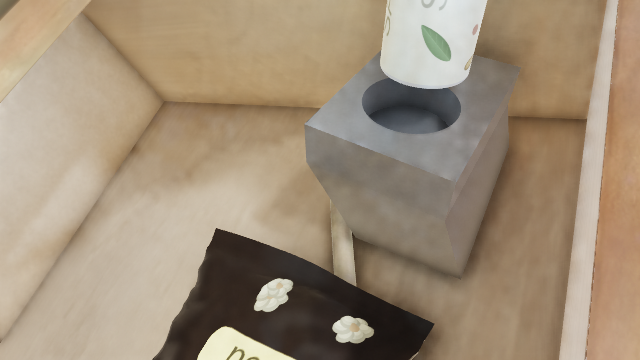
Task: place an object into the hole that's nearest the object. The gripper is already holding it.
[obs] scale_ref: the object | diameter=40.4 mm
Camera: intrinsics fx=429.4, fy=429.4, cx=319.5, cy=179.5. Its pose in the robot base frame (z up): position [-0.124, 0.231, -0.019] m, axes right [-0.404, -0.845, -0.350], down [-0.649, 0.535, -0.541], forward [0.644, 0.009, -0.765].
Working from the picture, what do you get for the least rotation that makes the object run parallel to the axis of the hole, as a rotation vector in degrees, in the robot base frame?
[-4, -5, -2]
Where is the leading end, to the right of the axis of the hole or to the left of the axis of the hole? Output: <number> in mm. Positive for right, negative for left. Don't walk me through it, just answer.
3.0
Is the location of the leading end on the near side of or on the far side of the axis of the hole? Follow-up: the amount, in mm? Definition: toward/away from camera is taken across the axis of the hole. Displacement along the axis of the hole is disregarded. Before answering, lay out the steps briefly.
Leading end at [423, 70], hole at [410, 102]
Gap along the axis ≈ 9.6 mm
Pushed straight in, it lands at [419, 87]
Its miss has a component of 15.9 px to the far side
Scale that way ≈ 1.21 px/mm
Offset = 15.9 / 1.21 = 13.1 mm
=> 13.1 mm to the far side
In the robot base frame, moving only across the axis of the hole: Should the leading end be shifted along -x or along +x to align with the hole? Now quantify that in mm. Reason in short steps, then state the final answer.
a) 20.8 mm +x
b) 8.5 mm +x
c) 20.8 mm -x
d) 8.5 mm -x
Move right ≈ -3.0 mm, along [-0.62, -0.73, -0.29]
Move to the far side ≈ -13.1 mm, along [0.79, -0.57, -0.23]
x: -3.0 × -0.62 + -13.1 × 0.79 = -8.5 mm
=> d
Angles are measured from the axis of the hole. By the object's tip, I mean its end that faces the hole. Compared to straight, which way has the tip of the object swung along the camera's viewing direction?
Toward the camera
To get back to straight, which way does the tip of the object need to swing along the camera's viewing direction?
Away from the camera
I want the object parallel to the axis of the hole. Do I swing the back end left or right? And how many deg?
0 degrees
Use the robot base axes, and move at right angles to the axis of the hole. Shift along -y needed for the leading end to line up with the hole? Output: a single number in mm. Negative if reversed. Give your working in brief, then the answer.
Move right ≈ -3.0 mm, along [-0.62, -0.73, -0.29]
Move to the far side ≈ -13.1 mm, along [0.79, -0.57, -0.23]
y: -3.0 × -0.73 + -13.1 × -0.57 = 9.7 mm
=> -9.7
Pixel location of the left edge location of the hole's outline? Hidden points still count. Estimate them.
[362, 96]
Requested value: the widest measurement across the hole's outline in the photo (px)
99
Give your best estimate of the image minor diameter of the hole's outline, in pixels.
57
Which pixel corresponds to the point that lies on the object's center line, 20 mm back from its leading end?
[430, 27]
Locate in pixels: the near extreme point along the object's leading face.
[420, 89]
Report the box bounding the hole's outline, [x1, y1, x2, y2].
[361, 76, 461, 134]
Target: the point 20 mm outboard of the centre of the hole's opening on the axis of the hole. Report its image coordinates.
[417, 64]
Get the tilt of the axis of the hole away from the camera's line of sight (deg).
55
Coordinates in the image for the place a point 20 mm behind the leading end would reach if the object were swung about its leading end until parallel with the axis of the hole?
[430, 29]
